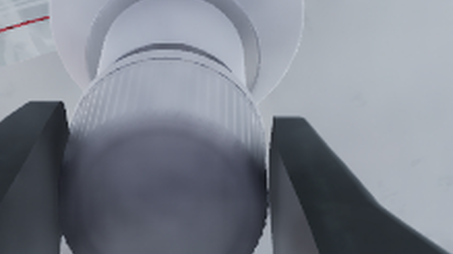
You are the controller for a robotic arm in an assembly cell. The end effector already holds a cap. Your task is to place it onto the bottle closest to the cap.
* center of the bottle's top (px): (168, 113)
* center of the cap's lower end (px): (167, 140)
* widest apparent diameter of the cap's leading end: 195 px
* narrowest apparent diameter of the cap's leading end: 177 px
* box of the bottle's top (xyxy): [90, 42, 247, 182]
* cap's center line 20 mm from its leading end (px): (161, 209)
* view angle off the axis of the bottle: 28°
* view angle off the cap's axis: 26°
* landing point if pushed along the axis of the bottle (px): (168, 129)
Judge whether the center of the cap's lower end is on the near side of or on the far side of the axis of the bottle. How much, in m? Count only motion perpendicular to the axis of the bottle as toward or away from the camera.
far side, 0.0026 m
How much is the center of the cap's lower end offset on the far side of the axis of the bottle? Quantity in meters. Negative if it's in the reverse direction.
0.0026
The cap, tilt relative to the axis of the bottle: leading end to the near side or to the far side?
far side
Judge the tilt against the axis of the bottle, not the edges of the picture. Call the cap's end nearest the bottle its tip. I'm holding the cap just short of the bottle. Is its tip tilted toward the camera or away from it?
Away from the camera.
